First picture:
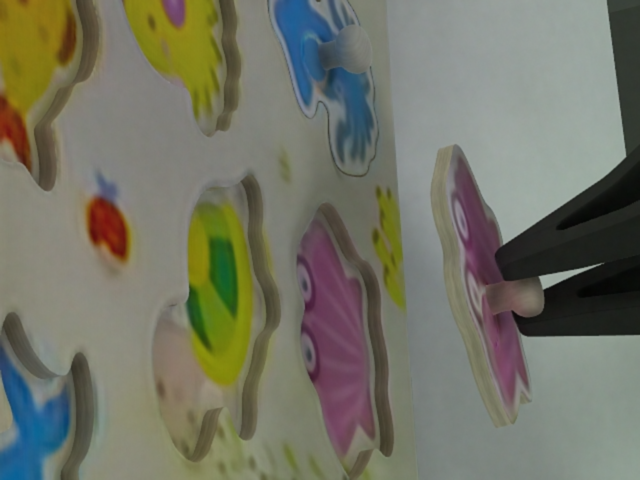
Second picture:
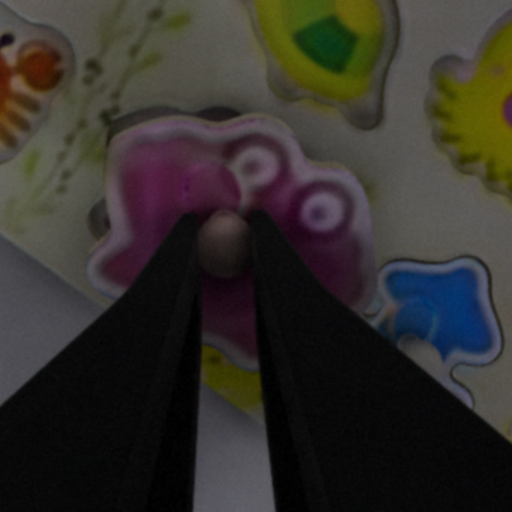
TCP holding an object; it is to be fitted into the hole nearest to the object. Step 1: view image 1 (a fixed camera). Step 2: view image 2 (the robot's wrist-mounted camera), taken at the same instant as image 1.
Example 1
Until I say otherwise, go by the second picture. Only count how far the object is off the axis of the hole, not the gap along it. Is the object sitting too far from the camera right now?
No

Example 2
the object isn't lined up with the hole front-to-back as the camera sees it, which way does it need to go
back, away from the camera

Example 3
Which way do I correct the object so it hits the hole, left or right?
left

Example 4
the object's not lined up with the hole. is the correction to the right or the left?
to the left

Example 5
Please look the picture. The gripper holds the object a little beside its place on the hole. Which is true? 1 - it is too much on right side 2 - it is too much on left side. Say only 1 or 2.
1

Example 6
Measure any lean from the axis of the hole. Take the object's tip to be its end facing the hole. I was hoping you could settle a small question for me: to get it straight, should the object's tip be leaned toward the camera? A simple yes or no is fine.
No

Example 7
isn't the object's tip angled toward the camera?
yes
